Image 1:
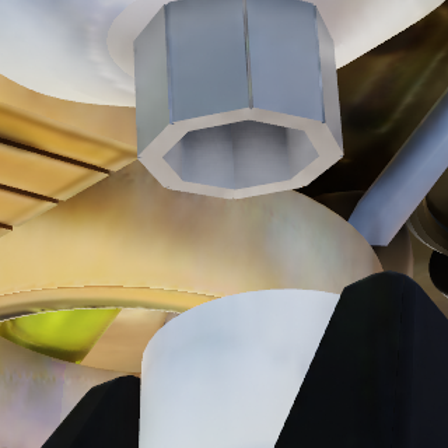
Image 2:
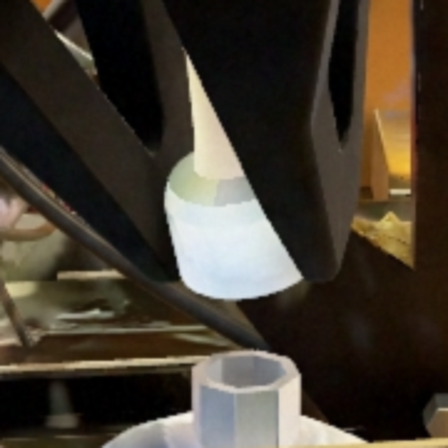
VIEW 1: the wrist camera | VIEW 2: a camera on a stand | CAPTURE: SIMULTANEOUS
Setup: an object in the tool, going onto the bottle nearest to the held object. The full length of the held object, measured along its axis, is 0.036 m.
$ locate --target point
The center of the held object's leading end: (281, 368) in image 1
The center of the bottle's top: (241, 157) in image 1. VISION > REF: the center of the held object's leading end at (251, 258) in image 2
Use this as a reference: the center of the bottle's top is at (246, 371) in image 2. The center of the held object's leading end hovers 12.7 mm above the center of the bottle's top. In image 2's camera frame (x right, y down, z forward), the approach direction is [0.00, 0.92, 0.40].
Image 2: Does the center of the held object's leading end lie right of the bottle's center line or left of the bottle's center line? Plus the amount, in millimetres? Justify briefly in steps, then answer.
Leading end at (251, 258), bottle at (246, 371)
Gap along the axis ≈ 12.7 mm
Pushed straight on, it lands at (251, 361)
Its miss has a component of 5.6 px right
Scale that way ≈ 8.75 px/mm
Offset = 5.6 / 8.75 = 0.6 mm
=> right, 0.6 mm

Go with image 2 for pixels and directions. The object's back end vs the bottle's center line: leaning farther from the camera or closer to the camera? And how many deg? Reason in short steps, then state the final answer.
If it were straight, the object would be seen about 69° from end-on
It's seen about 58° from end-on
Its back end leans 69 - 58 = 11° closer to the camera, so its leading end points farther from the camera
=> closer, 11°

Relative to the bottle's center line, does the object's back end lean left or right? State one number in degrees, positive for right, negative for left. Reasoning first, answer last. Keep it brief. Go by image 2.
Leading end at (251, 258)
10 mm back along its center line: (235, 182)
If it were straight, that would be at (250, 174)
The difference has a component of 15.2 px left
At about 9.03 px/mm, that's 15.2 / 9.03 = 1.7 mm
Its back end leans asin(1.7 / 10) = 10° that way, so its leading end points right
=> -10

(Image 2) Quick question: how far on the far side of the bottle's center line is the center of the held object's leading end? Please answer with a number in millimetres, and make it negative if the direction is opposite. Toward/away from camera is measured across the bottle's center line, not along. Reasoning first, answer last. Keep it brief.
Image 2: leading end at (251, 258), bottle at (246, 371)
Image 1: leading end at (281, 368), bottle at (241, 157)
Let g be the gap along the axis, d the offset away from image 2's camera, and s the offset to the right in image 2
s ≈ 0.6 mm
In image 2 it looks 12.7 mm out along the axis: 0.91 g + 0.41 d = 12.7
In image 1 it looks 1.6 mm across the axis (right is positive): 0.75 d - 0.66 s = 1.6
Solving: g = 12.8 mm, d = 2.7 mm
=> 2.7
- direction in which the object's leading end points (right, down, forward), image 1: [-0.03, -0.84, 0.54]
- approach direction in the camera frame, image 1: [-0.06, -0.95, 0.31]
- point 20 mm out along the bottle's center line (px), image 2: (245, 205)
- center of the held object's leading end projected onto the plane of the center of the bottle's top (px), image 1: (268, 171)

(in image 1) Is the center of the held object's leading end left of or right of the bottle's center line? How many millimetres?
right, 1.6 mm

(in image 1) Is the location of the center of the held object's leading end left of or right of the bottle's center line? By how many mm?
right, 1.6 mm

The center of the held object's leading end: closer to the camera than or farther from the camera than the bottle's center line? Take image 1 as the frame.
farther
